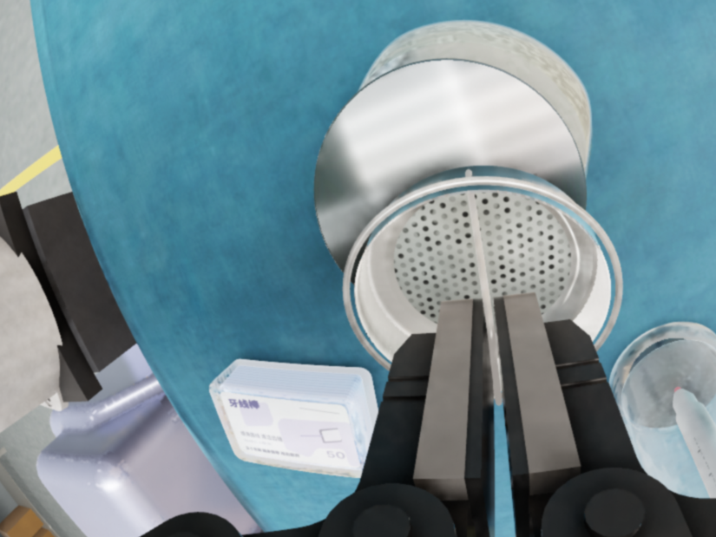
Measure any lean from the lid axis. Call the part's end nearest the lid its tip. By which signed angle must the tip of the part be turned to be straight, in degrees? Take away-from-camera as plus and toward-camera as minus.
+12°

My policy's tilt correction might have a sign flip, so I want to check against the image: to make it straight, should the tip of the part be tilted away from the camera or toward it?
The tip should be tilted away from the camera.

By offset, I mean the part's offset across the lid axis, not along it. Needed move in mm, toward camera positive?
8 mm

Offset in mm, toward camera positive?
-8 mm

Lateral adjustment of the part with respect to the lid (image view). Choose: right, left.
Left

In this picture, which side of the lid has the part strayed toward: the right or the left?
It has strayed toward the right.

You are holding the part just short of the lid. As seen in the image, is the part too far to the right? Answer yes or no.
Yes

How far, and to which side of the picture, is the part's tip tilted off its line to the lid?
5° to the left

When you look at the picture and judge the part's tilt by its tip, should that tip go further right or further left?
The tip should go further right.
